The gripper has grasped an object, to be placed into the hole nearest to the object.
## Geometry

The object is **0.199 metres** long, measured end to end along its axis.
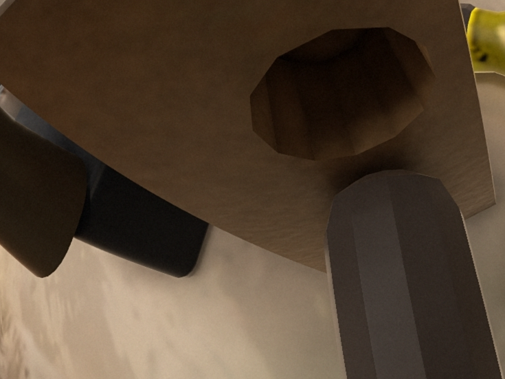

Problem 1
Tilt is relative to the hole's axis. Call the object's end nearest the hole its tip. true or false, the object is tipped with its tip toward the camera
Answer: true

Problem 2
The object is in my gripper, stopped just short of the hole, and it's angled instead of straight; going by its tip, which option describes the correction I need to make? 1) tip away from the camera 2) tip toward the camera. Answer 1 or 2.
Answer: 1

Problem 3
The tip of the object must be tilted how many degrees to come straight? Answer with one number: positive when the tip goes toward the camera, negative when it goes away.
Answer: -4°

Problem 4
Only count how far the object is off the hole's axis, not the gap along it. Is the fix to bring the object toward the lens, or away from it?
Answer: Toward the lens, 22.9 mm.

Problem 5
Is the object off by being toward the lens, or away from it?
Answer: Away from the lens, 22.9 mm.

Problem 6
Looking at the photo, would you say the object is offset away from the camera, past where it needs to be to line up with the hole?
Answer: Yes

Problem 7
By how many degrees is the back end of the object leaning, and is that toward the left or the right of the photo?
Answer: 9°, toward the left.

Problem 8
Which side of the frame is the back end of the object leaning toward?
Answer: Left

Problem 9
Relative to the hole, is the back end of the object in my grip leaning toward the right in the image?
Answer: No

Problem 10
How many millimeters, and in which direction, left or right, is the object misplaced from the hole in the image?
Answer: 1.3 mm, right

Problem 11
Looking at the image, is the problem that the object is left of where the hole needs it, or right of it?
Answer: It's right of it.
